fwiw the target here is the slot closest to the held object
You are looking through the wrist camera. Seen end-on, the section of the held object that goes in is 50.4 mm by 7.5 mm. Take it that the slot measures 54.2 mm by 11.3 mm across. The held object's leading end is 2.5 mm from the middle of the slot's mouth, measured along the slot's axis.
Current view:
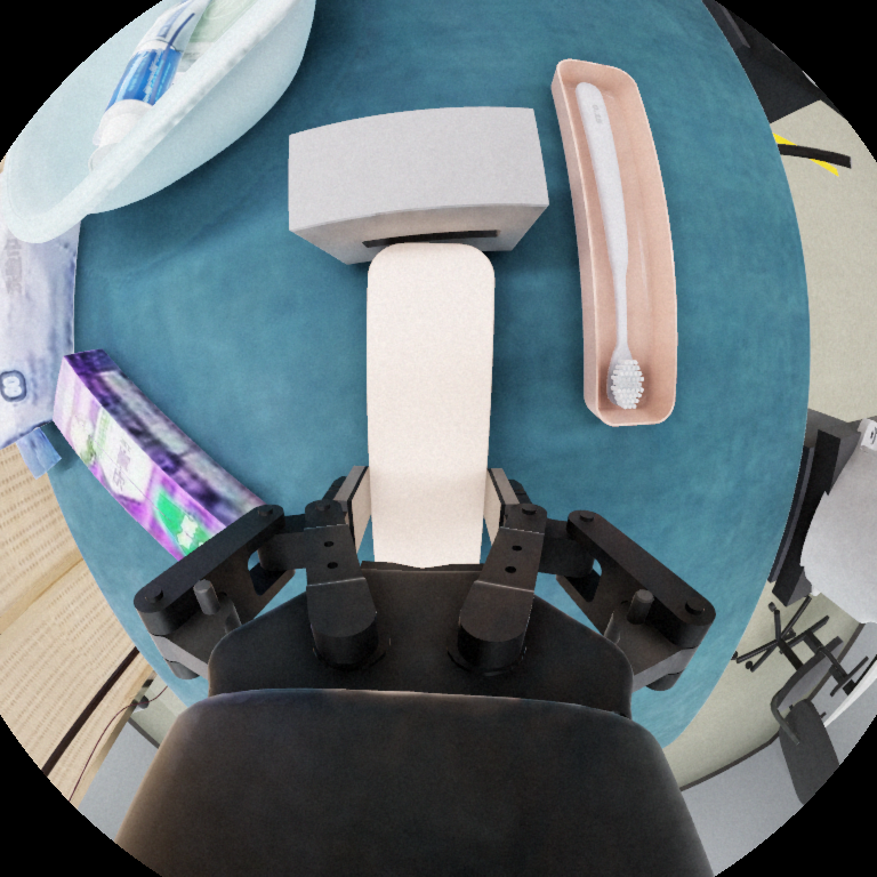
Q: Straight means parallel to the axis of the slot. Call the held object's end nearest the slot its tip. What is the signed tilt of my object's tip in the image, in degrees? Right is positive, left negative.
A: 5°
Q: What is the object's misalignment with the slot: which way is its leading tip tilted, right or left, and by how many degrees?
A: Right, 5 degrees
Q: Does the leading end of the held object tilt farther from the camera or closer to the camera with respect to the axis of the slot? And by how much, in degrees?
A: Farther, 2°
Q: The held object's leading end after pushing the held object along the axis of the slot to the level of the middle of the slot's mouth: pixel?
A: [431, 238]
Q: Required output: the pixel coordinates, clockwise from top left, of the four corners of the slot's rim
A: [360, 241], [501, 229], [497, 237], [367, 247]
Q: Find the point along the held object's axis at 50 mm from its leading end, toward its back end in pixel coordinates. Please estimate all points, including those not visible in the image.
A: [429, 365]
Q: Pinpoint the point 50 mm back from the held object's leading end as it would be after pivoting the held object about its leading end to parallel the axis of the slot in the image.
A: [441, 364]
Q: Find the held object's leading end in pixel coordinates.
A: [431, 244]
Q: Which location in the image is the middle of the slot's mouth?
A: [431, 236]
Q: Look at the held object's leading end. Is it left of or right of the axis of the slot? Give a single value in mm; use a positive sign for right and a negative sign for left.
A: 0
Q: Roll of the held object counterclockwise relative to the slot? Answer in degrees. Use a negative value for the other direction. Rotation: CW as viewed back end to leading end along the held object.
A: -2
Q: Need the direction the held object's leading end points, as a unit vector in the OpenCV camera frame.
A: [0.02, -0.96, -0.26]
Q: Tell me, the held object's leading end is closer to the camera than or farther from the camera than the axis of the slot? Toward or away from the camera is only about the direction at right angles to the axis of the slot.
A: Farther
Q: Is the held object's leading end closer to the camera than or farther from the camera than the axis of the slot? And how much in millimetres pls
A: Farther, 3 mm
